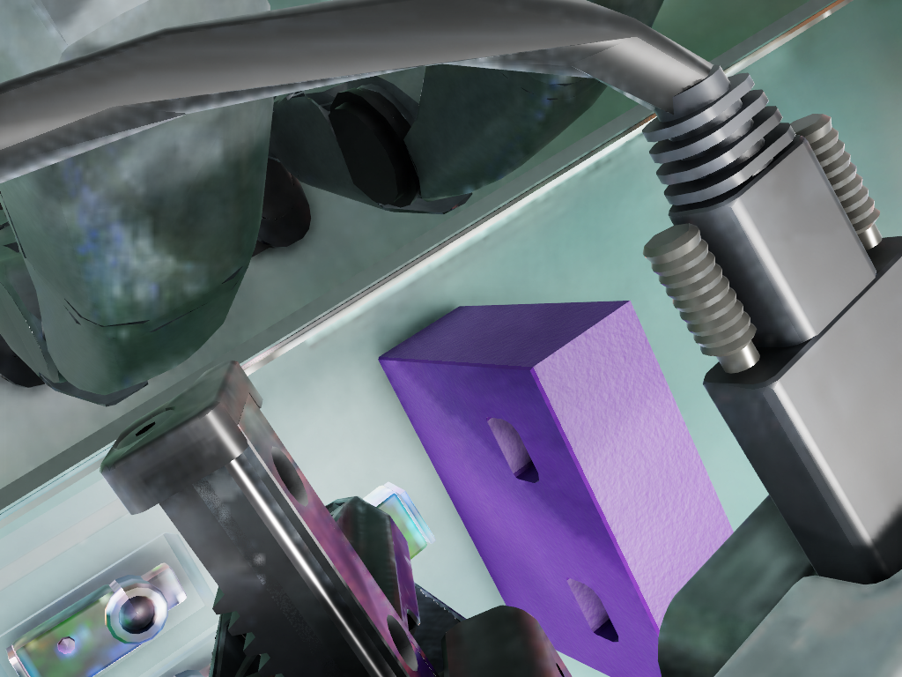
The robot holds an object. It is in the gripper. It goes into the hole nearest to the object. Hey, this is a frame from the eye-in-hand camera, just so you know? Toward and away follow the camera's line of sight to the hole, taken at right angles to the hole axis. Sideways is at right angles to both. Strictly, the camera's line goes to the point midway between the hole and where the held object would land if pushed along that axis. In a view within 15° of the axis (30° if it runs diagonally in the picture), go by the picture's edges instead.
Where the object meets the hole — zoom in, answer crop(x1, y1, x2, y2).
crop(320, 417, 580, 677)
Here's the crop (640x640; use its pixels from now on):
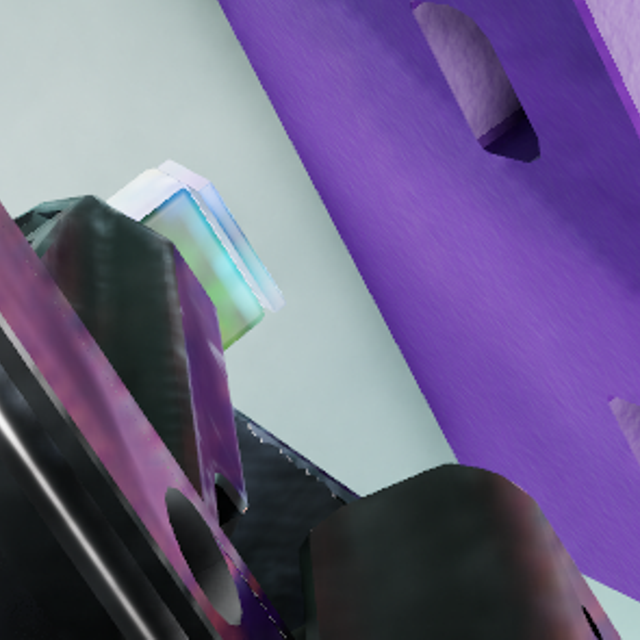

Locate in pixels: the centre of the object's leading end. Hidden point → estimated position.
(228, 229)

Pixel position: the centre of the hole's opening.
(478, 82)

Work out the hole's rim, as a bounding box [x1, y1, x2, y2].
[409, 0, 539, 162]

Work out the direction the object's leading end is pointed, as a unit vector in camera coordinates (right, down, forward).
[0.76, -0.56, 0.32]

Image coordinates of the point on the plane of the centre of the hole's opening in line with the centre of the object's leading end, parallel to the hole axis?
(466, 59)

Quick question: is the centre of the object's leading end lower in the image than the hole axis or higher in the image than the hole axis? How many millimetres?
higher, 2.0 mm

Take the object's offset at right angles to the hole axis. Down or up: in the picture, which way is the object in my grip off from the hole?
up

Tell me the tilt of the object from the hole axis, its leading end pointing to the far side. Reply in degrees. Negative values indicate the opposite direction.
-5

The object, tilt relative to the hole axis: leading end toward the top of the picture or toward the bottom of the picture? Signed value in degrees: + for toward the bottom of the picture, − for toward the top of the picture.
-3

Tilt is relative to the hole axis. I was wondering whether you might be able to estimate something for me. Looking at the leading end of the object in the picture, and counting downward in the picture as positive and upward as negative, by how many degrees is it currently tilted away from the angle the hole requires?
-3°

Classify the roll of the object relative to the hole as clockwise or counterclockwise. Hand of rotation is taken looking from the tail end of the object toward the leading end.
clockwise

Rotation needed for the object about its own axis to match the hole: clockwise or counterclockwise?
counterclockwise

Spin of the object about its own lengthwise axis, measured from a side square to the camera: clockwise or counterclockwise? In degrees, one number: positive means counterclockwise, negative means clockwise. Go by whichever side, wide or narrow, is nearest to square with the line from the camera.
-25
